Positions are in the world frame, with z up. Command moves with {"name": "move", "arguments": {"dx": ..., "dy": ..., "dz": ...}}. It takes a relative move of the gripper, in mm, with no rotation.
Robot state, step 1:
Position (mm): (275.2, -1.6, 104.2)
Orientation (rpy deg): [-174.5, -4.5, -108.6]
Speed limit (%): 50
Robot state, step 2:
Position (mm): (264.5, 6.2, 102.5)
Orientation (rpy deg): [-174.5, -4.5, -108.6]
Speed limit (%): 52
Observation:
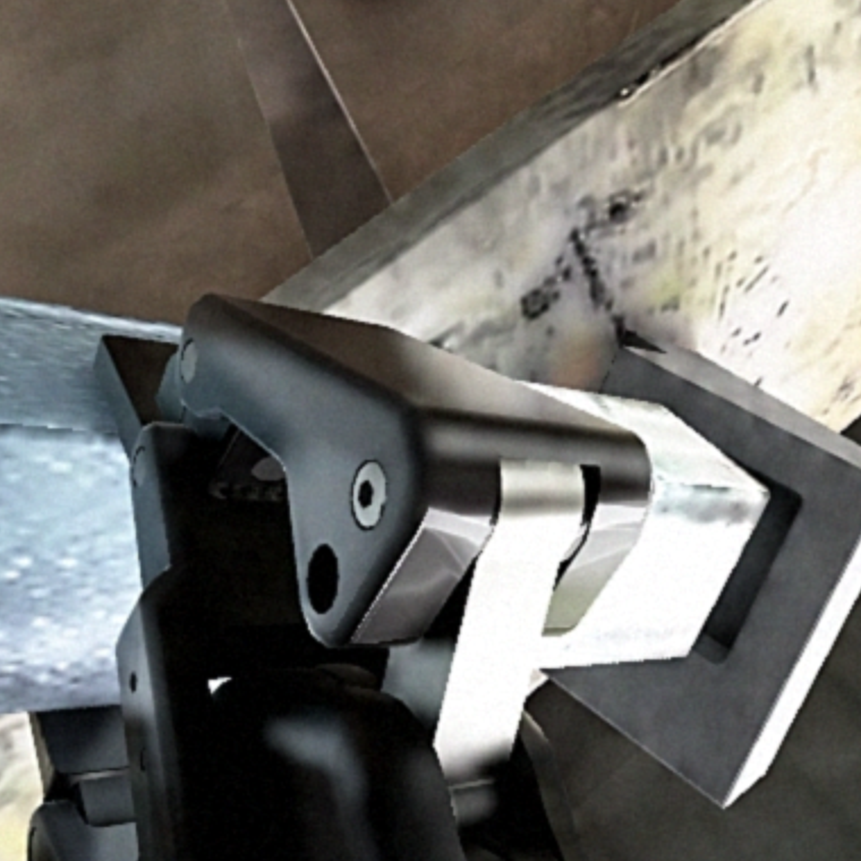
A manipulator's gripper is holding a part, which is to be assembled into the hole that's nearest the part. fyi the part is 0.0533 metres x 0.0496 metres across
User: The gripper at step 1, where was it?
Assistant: (275.2, -1.6, 104.2)
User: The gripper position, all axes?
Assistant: (264.5, 6.2, 102.5)
